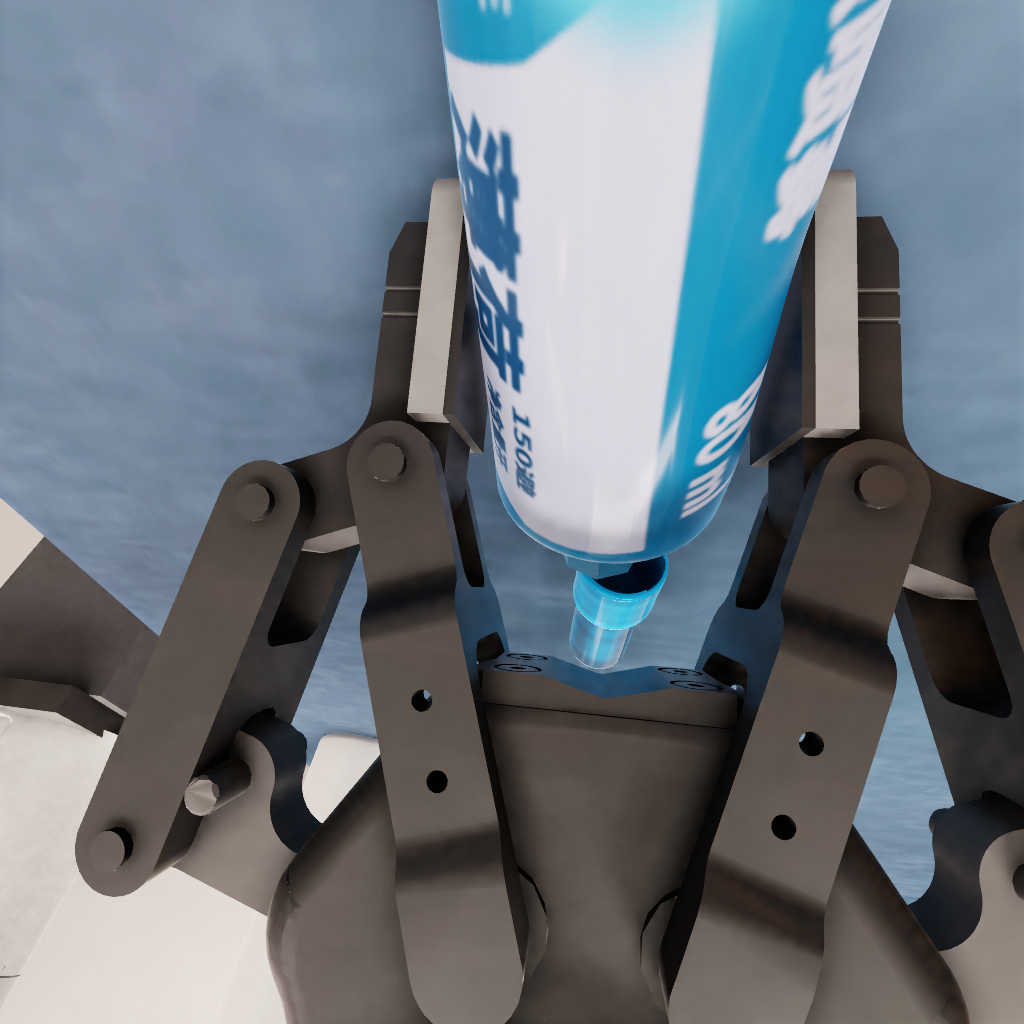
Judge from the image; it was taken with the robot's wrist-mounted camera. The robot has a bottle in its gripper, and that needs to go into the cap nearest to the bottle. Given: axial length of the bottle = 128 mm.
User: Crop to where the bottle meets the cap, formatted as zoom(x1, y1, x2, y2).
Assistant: zoom(440, 370, 840, 770)
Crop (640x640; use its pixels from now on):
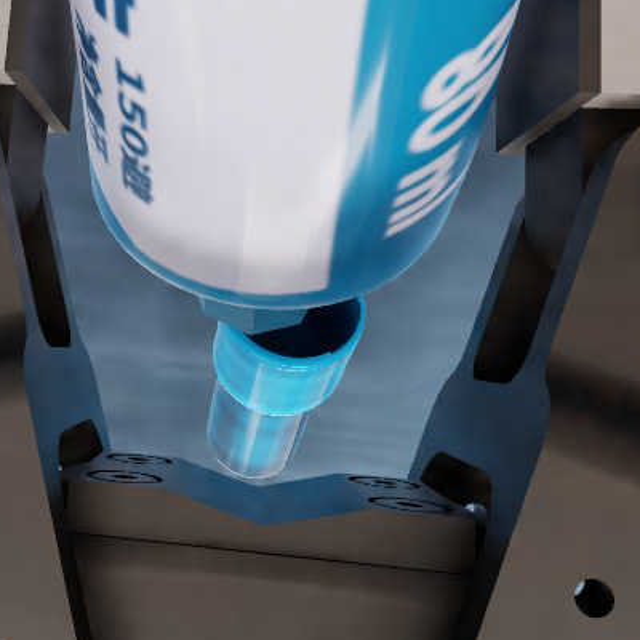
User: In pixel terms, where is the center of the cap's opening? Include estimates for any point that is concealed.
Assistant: [293, 301]
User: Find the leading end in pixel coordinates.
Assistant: [254, 281]
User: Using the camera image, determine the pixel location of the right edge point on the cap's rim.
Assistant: [358, 319]
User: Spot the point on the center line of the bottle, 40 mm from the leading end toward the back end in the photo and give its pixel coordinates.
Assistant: [275, 68]
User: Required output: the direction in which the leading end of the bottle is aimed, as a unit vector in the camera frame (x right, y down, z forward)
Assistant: [0.06, 0.64, 0.76]
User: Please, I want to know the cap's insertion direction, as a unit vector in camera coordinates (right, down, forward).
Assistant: [-0.02, 0.64, 0.77]
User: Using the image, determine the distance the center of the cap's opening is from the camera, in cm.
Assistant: 14.3 cm
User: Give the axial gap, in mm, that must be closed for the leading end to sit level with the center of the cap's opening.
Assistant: 10 mm
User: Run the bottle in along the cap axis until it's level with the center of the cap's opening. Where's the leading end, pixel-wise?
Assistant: [245, 319]
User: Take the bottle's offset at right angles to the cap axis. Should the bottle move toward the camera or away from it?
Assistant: away
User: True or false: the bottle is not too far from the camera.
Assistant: True
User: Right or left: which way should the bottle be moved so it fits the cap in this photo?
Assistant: right
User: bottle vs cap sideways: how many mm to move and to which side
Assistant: 6 mm, right
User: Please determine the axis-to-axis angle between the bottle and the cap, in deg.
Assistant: 5 degrees
